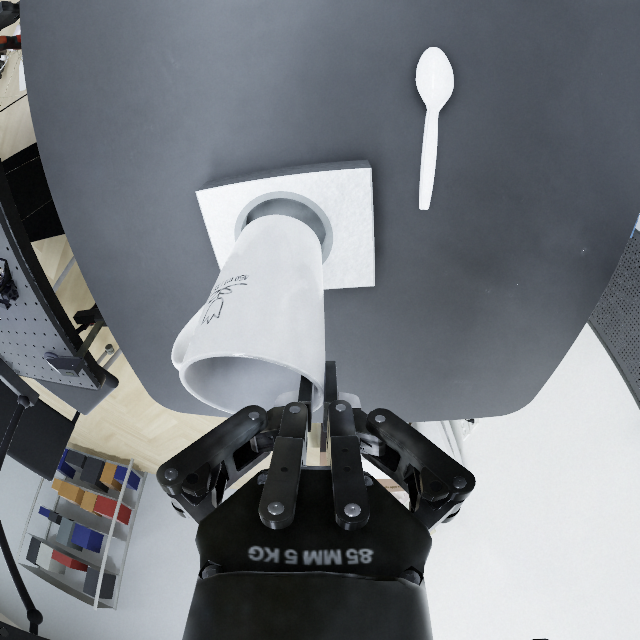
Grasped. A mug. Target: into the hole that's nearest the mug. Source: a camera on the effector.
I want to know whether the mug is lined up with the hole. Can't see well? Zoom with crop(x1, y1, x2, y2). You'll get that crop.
crop(100, 170, 410, 480)
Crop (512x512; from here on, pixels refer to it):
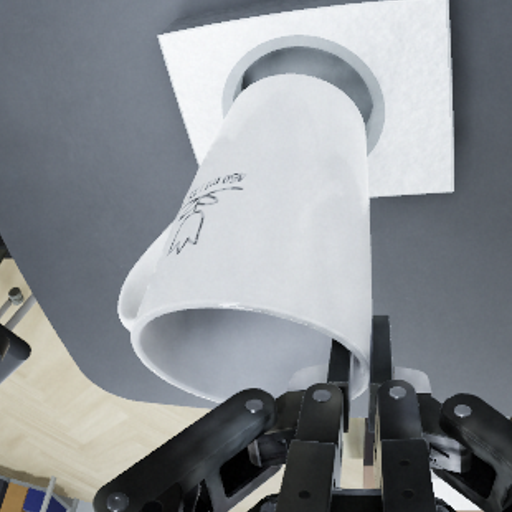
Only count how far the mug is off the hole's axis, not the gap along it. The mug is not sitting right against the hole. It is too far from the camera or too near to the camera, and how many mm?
Too far from the camera, by 4.0 mm.
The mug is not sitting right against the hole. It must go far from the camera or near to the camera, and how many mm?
Near to the camera, by 4.0 mm.
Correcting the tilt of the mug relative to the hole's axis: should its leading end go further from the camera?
Yes
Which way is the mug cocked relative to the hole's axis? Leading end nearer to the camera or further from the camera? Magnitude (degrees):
9.3° nearer
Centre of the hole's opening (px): [302, 112]
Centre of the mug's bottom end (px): [296, 130]
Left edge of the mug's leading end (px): [229, 114]
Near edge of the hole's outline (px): [320, 49]
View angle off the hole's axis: 28.3°
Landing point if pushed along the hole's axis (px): [299, 119]
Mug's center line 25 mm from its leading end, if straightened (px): [289, 157]
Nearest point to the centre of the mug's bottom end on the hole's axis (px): [298, 124]
